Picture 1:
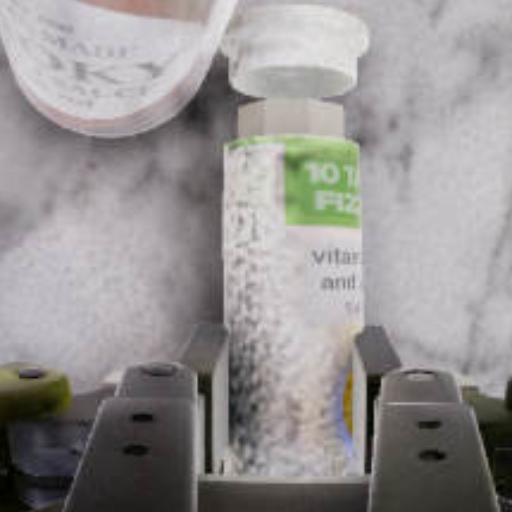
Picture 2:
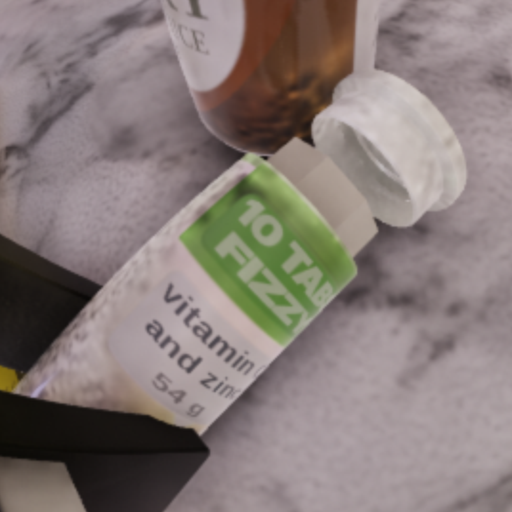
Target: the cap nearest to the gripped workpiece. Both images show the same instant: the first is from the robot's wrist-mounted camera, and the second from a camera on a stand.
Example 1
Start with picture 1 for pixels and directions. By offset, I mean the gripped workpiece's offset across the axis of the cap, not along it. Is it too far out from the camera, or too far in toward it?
Too far in toward the camera, 2.6 mm.
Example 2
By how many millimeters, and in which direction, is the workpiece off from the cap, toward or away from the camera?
2.6 mm toward the camera
